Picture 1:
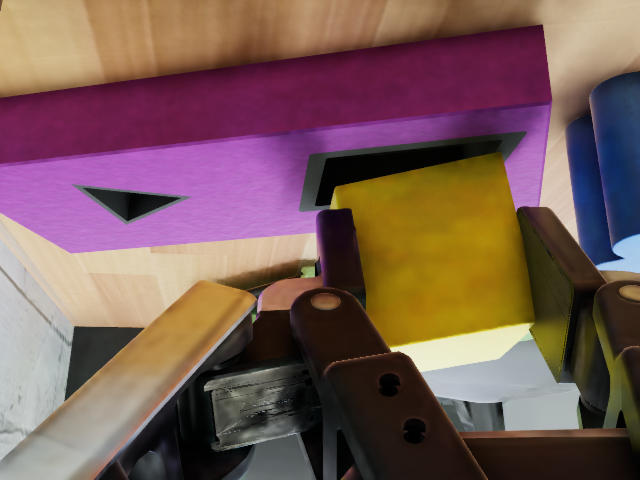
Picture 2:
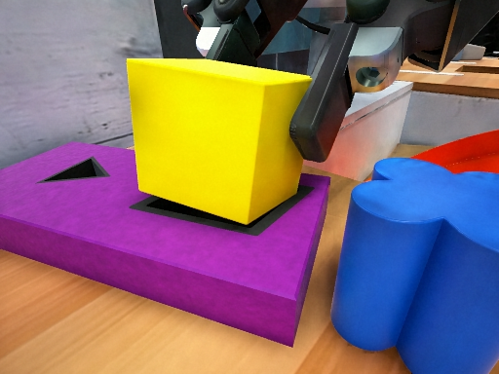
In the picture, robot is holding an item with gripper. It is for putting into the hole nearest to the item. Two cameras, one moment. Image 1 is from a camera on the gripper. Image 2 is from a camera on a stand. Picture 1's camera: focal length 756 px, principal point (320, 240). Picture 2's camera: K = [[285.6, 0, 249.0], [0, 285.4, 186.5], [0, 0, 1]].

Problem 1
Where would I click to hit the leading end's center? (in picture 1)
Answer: (404, 197)
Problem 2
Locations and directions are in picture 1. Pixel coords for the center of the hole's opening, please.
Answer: (399, 176)
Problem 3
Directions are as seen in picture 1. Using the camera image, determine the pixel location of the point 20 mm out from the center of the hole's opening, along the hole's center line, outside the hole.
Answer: (403, 253)
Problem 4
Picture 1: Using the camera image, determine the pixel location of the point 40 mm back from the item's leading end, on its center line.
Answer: (433, 354)
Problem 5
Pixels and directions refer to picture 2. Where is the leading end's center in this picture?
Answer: (221, 192)
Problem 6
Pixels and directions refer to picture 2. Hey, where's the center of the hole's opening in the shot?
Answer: (225, 197)
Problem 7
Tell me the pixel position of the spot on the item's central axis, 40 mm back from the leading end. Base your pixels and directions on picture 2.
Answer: (230, 70)
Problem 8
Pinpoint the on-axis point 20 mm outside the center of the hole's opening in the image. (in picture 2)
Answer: (221, 146)
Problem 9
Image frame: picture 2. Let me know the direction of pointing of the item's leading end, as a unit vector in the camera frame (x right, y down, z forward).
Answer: [-0.11, 0.87, 0.48]
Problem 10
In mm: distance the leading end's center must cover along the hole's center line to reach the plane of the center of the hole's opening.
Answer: 4.2 mm
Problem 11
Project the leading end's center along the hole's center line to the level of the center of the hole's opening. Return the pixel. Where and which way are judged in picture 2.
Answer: (222, 202)
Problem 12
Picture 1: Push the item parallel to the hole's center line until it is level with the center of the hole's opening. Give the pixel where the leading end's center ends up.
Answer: (403, 182)
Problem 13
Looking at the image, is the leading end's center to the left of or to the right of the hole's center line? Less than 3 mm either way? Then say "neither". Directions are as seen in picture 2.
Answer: neither
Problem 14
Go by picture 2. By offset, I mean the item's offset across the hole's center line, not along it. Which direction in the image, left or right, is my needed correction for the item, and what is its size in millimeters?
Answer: Right, 1.3 mm
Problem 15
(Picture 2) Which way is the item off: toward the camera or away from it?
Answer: Toward the camera, 3.5 mm.
